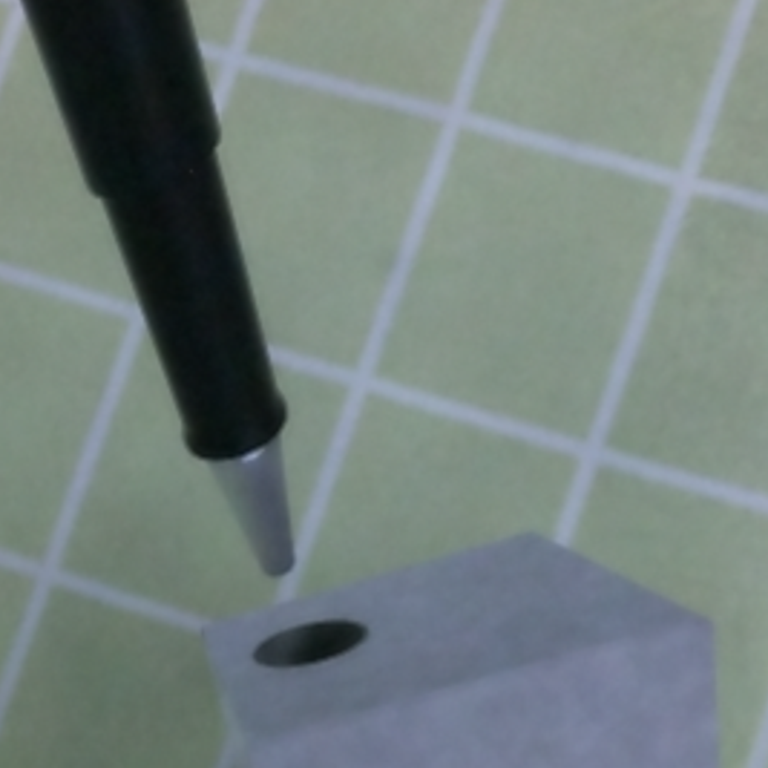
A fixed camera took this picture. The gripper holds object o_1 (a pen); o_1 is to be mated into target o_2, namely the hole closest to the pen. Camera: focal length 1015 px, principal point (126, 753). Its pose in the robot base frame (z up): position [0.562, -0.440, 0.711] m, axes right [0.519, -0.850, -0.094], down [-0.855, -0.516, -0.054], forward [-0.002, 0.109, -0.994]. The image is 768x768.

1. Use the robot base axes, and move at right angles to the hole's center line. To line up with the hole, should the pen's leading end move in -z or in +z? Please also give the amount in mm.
-z, 1.9 mm
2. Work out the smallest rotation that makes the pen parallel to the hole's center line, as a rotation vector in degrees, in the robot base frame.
[-15, 18, -6]
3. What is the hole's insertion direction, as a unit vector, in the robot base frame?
[-0.61, -0.64, -0.48]
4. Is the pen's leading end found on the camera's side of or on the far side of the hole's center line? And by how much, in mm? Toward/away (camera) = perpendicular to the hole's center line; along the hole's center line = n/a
Camera's side, 2.3 mm
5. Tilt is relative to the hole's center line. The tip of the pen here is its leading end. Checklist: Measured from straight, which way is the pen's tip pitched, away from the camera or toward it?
The tip is pitched 24° away from the camera.
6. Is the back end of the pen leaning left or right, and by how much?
Left, 3°
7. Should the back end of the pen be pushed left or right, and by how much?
Right, 3°
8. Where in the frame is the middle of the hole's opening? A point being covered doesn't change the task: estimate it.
(309, 642)
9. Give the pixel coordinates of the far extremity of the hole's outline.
(305, 625)
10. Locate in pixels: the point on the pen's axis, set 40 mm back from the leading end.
(135, 103)
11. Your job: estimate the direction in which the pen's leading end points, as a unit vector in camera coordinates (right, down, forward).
[0.34, 0.60, 0.72]
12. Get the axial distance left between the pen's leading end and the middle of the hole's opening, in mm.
8.8 mm
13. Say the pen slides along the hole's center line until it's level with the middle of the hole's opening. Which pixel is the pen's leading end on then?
(298, 654)
